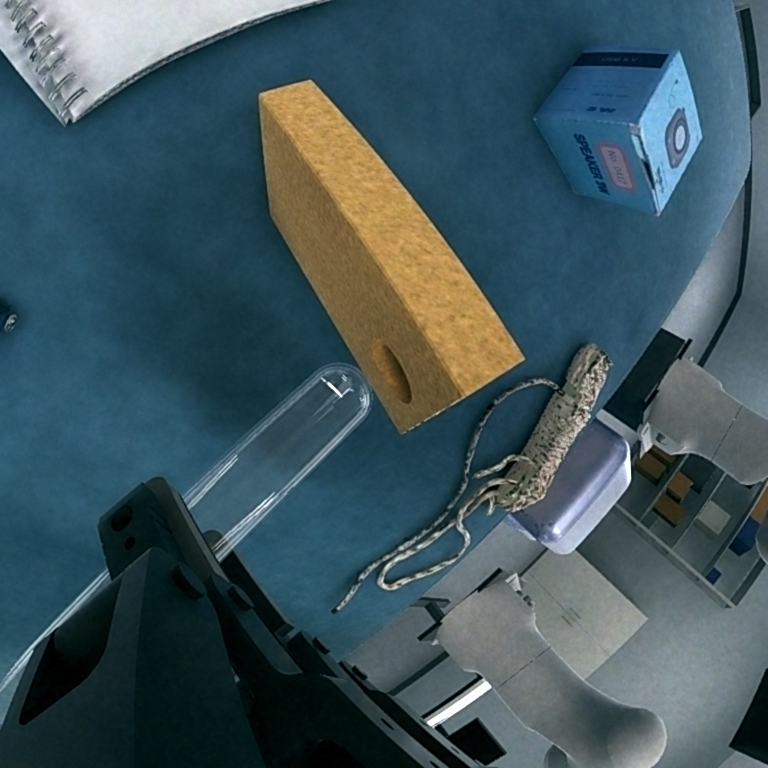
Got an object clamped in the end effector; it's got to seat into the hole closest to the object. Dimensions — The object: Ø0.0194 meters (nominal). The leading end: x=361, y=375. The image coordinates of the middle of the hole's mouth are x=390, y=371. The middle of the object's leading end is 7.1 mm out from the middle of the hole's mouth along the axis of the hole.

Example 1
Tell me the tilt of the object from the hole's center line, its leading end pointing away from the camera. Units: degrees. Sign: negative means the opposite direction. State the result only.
14
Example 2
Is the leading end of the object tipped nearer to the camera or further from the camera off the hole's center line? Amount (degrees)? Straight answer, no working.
further, 14°
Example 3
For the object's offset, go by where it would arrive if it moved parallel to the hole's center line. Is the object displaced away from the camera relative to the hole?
Yes
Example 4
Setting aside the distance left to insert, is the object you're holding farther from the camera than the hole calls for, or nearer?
Farther
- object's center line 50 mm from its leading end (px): x=234, y=495
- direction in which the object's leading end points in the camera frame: [0.63, -0.62, 0.47]
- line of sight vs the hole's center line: 73°
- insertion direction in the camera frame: [0.84, -0.47, 0.26]
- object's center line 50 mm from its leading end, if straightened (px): x=212, y=458
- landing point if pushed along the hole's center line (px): x=381, y=364
